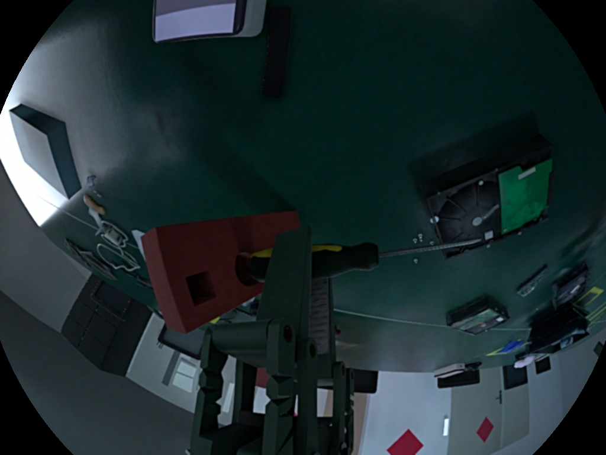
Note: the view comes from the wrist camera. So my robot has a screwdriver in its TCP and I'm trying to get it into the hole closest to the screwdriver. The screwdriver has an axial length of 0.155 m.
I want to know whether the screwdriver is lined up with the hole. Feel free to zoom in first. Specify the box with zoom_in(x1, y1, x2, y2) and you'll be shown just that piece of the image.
zoom_in(220, 150, 400, 330)
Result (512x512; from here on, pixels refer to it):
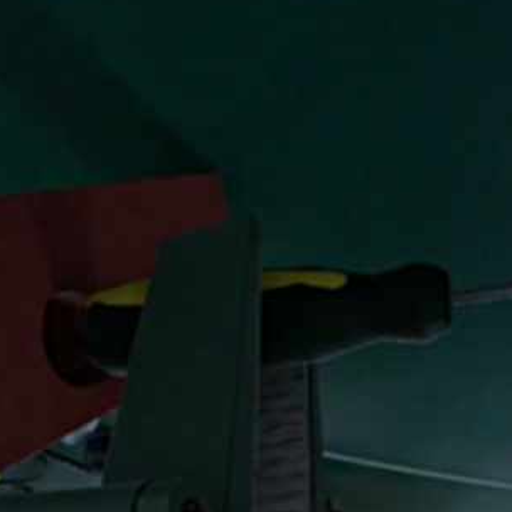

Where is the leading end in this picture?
(86, 332)

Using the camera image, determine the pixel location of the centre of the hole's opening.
(78, 339)

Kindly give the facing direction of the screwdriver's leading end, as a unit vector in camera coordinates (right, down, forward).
[-0.90, 0.14, 0.42]

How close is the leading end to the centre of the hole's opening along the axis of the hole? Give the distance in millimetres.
1.1 mm

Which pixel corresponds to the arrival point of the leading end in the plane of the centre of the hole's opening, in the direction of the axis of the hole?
(83, 332)

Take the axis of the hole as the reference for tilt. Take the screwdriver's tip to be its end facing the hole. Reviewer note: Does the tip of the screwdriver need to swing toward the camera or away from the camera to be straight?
The tip needs to swing 4° away from the camera.

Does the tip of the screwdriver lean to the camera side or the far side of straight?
It leans to the camera side, by 4°.

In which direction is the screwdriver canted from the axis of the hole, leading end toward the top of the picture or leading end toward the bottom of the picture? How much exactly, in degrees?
5° up

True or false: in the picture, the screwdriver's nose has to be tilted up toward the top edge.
False

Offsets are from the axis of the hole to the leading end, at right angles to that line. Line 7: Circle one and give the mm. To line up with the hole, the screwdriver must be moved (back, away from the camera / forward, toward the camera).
Forward, toward the camera, 2.4 mm

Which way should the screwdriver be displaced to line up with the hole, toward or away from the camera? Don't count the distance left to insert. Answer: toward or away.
toward
